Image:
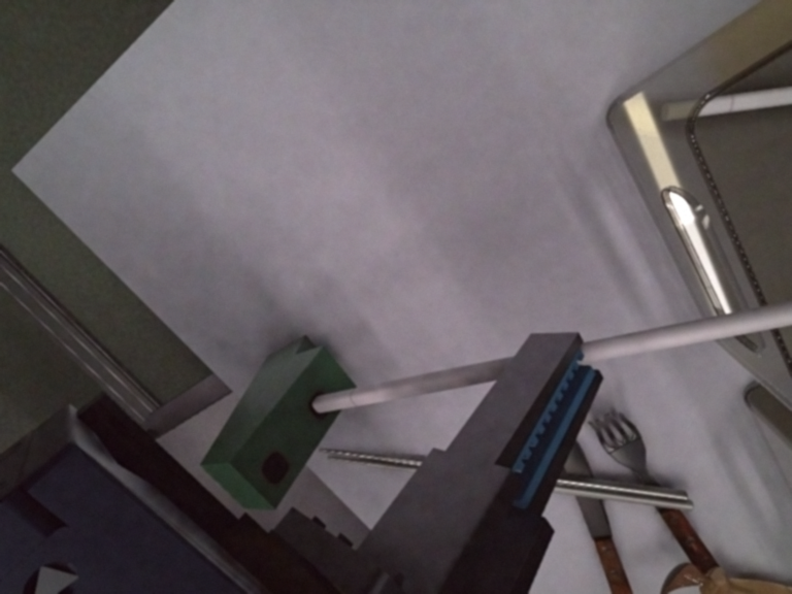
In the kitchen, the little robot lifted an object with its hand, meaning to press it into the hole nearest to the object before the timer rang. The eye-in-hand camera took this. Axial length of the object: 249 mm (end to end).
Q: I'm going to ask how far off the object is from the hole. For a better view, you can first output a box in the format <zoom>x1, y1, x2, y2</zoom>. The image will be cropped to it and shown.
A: <zoom>280, 350, 390, 460</zoom>
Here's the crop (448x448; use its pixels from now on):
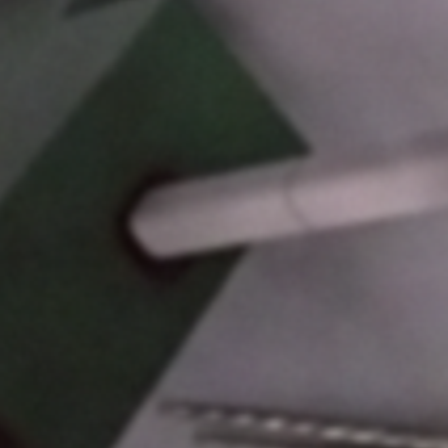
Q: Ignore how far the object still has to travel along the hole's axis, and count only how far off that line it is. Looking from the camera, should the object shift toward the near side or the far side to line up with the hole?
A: Far side
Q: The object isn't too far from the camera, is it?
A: No, it isn't.
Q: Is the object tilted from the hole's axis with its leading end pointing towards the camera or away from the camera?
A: towards
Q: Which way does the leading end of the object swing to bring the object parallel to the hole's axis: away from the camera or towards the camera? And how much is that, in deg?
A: away, 2°
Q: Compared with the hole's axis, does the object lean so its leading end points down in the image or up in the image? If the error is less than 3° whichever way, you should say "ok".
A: ok
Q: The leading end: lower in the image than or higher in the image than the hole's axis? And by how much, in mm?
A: higher, 1 mm
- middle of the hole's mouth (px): (163, 227)
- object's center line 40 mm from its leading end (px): (404, 175)
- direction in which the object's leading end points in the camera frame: [-0.75, 0.27, 0.60]
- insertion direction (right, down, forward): [-0.73, 0.27, 0.63]
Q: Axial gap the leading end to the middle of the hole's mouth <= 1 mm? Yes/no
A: no
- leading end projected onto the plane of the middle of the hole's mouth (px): (134, 227)
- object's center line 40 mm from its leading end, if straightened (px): (393, 177)
